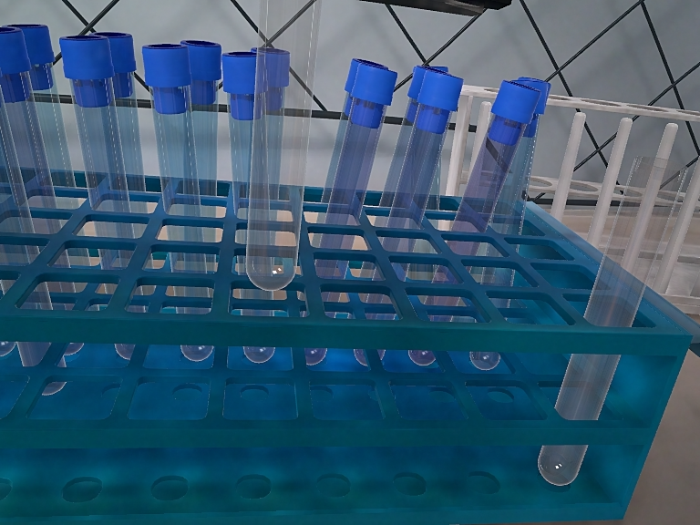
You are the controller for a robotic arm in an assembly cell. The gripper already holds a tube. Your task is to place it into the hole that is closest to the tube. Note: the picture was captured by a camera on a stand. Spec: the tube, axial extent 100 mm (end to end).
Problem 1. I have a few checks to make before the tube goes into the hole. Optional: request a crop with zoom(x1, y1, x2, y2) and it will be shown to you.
zoom(150, 30, 440, 320)
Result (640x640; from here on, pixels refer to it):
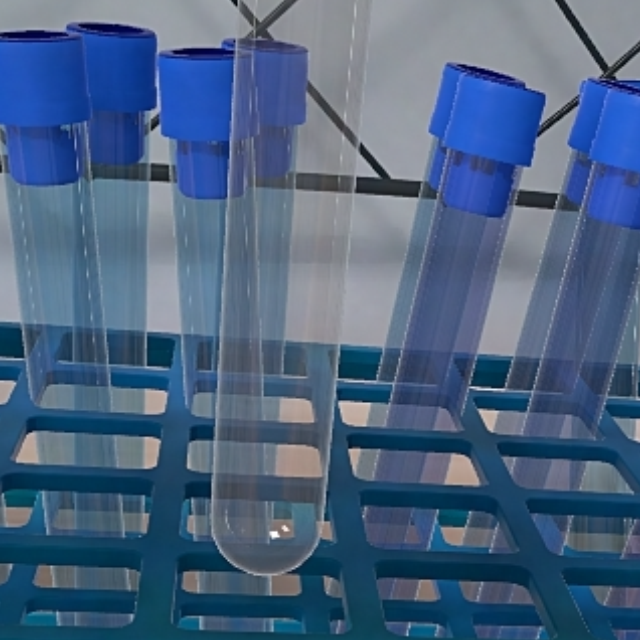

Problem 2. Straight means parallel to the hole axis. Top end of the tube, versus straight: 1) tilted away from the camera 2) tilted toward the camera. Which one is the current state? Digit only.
2

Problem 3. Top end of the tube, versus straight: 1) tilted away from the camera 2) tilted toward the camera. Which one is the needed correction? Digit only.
1

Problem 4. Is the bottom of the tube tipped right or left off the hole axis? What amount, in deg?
left, 1°

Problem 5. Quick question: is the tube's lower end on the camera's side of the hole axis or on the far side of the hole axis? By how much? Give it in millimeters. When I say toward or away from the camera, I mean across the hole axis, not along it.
camera's side, 2.9 mm

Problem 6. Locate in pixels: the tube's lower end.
(263, 568)

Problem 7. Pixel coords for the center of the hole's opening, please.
(261, 591)

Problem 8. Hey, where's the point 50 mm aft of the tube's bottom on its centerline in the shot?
(299, 86)

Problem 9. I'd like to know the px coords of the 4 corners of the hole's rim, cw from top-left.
(177, 552), (340, 558), (352, 633), (169, 628)

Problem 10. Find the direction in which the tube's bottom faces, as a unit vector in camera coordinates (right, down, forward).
[-0.12, 0.89, 0.44]

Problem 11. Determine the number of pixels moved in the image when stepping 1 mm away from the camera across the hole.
4.1

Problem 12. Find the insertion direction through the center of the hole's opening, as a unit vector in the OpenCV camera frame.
[-0.11, 0.92, 0.39]

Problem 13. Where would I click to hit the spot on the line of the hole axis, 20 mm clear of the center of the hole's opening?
(271, 420)

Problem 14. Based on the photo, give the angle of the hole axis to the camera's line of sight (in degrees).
63°

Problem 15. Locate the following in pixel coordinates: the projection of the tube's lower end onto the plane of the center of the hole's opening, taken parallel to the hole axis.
(261, 603)

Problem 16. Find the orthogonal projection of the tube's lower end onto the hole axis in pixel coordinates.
(263, 557)

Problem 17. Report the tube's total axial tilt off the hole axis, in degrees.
3°
